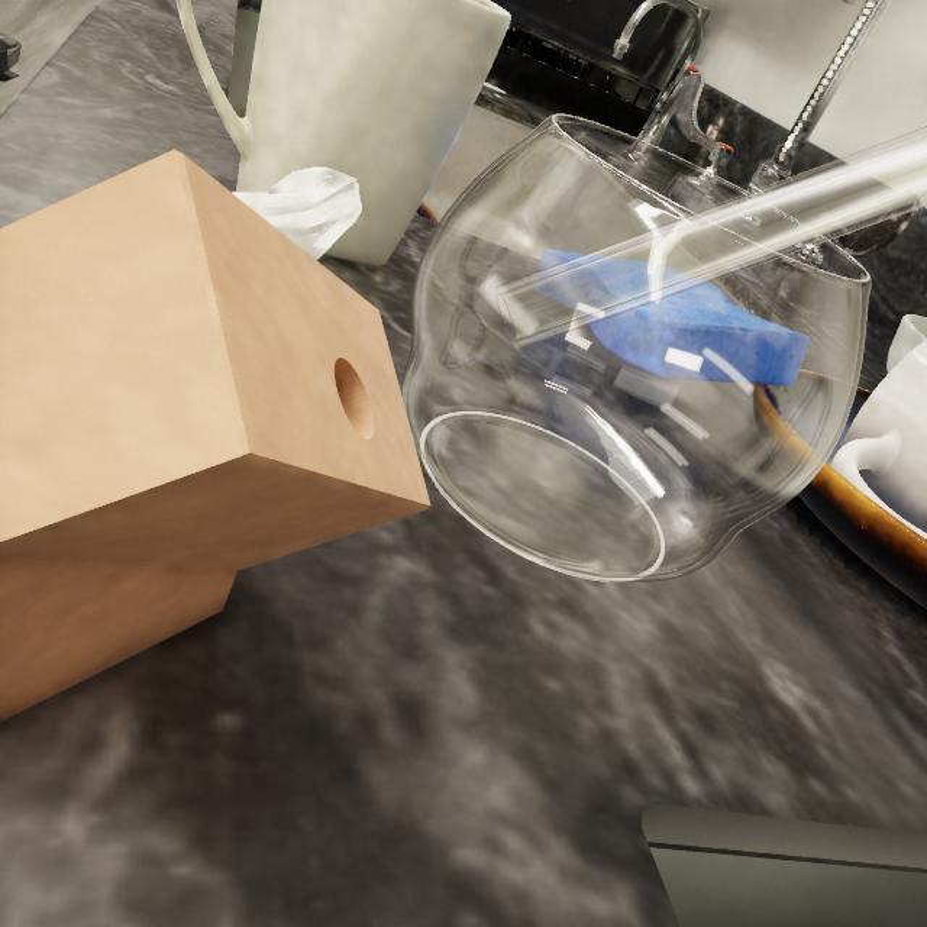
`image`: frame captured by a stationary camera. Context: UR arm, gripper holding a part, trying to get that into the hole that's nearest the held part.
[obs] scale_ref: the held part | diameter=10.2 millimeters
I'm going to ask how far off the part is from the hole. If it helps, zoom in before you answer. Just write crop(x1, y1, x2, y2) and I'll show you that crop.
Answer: crop(240, 150, 730, 640)
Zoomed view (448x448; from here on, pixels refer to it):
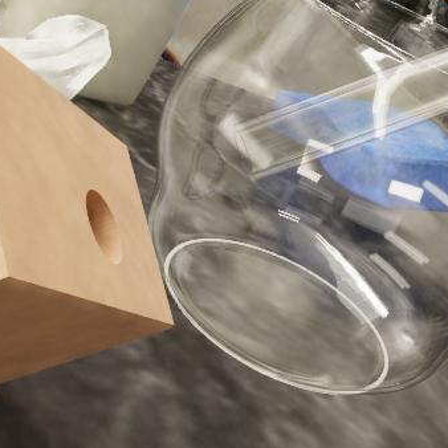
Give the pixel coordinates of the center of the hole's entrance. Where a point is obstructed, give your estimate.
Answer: (104, 226)
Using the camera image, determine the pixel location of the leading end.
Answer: (243, 153)
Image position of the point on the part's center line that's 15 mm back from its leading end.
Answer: (329, 122)
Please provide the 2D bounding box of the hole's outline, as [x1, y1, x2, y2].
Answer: [85, 189, 122, 264]
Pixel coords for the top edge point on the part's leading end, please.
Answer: (233, 124)
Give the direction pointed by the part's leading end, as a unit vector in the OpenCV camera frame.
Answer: [-0.92, 0.30, 0.23]
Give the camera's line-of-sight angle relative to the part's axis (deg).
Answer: 82
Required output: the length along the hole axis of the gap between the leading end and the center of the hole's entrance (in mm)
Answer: 28
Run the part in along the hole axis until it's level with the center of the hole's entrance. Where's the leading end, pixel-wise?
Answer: (95, 208)
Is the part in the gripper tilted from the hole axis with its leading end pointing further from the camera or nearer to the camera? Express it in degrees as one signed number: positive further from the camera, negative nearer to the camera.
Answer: 0
